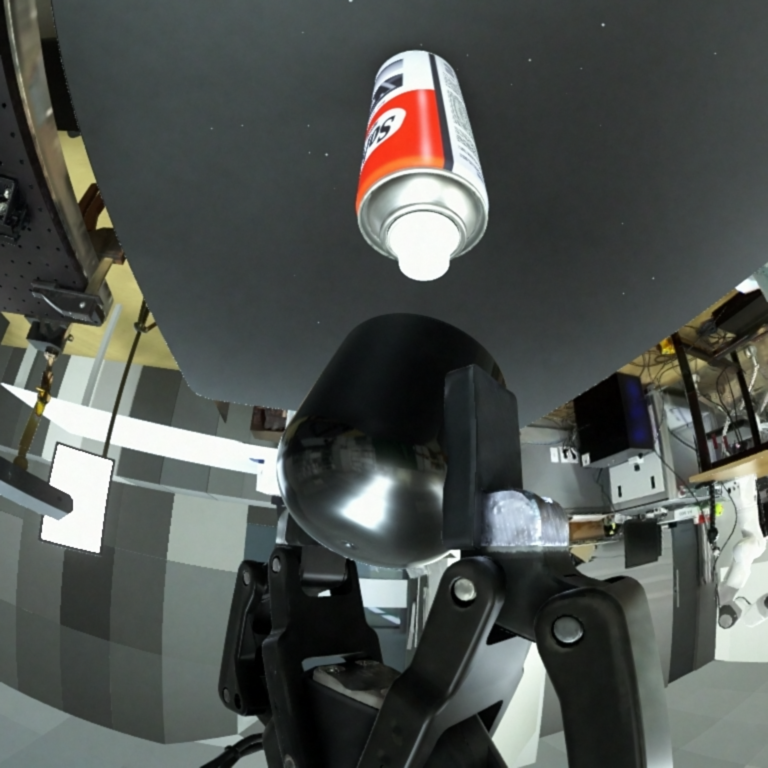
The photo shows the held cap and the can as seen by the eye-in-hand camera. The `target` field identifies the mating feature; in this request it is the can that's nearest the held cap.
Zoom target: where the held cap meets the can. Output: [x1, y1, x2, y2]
[190, 190, 630, 630]
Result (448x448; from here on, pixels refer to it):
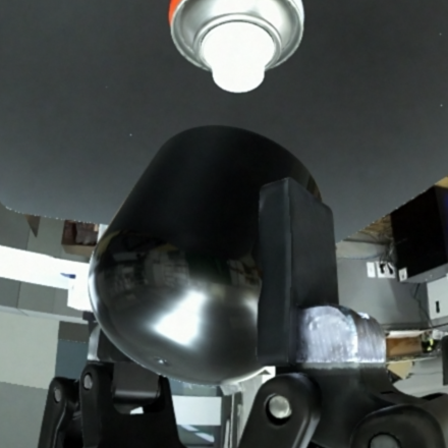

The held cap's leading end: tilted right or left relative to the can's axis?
Right

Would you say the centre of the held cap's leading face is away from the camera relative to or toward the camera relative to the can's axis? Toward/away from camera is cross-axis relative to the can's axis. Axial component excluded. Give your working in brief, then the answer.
Leading end at (233, 202), can at (238, 77)
Gap along the axis ≈ 45.2 mm
Pushed straight on, it lands at (233, 83)
Its miss has a component of 5.9 px away from the camera
Scale that way ≈ 1.87 px/mm
Offset = 5.9 / 1.87 = 3.2 mm
Answer: Away

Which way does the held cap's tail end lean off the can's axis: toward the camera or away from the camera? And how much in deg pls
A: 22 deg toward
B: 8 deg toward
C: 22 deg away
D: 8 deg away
A
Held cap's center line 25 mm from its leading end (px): (204, 267)
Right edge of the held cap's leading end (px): (322, 220)
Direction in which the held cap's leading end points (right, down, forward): [0.35, -0.66, 0.66]
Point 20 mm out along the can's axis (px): (239, 124)
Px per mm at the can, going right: 2.9
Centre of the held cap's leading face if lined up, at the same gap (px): (239, 197)
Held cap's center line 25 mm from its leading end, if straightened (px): (232, 286)
